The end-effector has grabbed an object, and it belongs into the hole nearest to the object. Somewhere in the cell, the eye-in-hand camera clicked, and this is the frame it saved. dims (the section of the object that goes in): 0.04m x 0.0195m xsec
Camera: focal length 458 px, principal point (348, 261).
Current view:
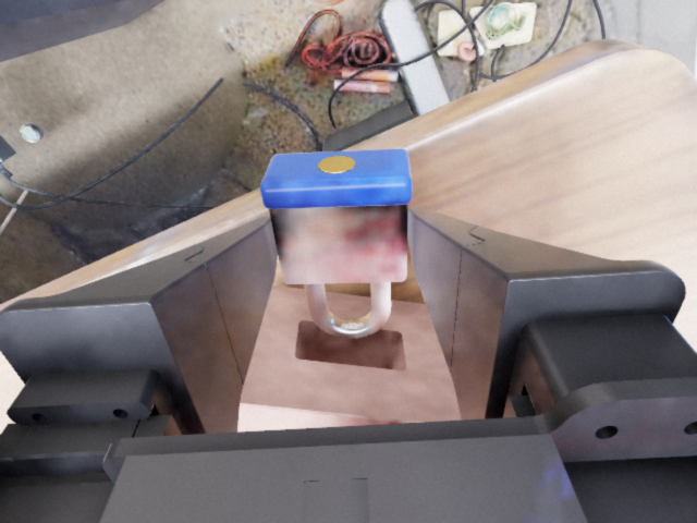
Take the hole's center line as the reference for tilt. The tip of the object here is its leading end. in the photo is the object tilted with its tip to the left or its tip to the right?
right

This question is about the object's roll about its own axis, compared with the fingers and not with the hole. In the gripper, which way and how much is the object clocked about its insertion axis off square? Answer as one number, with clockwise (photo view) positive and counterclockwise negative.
4°

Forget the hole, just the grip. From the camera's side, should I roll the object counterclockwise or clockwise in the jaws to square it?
counterclockwise

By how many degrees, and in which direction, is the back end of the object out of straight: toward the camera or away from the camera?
6°, toward the camera

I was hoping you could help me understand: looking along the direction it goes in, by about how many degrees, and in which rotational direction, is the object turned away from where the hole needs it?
2° clockwise
